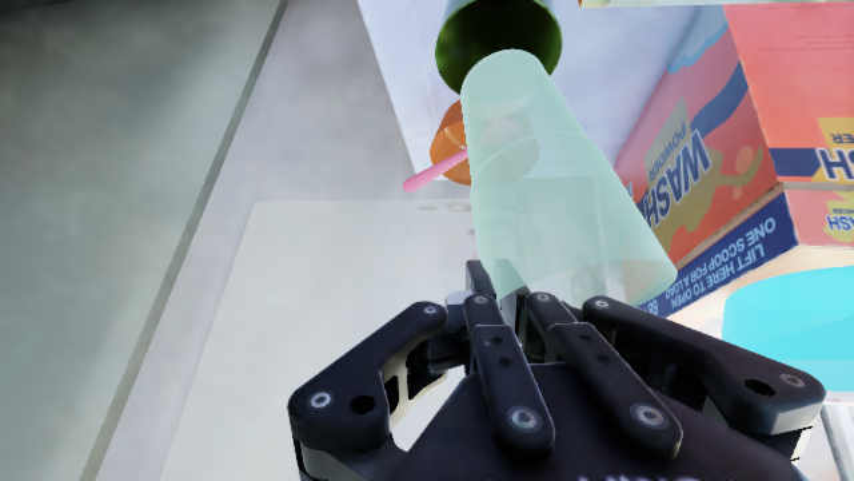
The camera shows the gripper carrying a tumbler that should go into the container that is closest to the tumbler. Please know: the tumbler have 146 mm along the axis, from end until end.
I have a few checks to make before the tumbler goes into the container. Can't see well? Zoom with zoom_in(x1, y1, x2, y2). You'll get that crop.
zoom_in(260, 0, 670, 410)
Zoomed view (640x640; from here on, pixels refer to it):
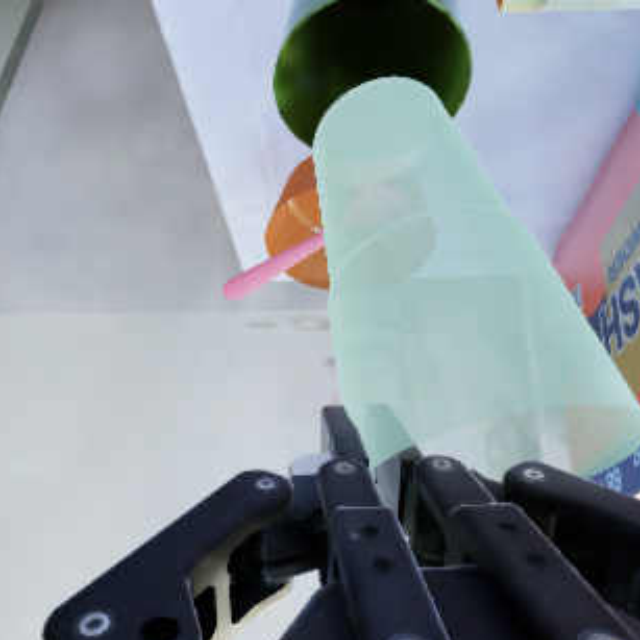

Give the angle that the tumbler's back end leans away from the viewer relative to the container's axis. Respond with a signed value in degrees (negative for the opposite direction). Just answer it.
-4

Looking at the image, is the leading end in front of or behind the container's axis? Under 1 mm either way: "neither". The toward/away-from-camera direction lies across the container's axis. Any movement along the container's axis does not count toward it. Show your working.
Leading end at (376, 137), container at (369, 87)
Gap along the axis ≈ 14.0 mm
Pushed straight in, it lands at (376, 112)
Its miss has a component of 25.4 px away from the viewer
Scale that way ≈ 2.1 px/mm
Offset = 25.4 / 2.1 = 12.1 mm
So: behind

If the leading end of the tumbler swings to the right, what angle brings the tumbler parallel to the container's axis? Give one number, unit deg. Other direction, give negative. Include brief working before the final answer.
Leading end at (376, 137)
50 mm back along its center line: (407, 224)
If it were straight, that would be at (374, 235)
The difference has a component of 32.1 px to the right
At about 2.79 px/mm, that's 32.1 / 2.79 = 11.5 mm
Its back end leans asin(11.5 / 50) = 13° that way, so its leading end points to the left
So: 13

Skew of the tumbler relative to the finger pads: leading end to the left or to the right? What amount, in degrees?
left, 5°
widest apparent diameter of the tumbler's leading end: 137 px
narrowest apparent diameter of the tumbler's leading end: 102 px
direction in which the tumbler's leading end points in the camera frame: [-0.12, -0.85, 0.51]
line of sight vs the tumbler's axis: 40°
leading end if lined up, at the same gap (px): (368, 112)
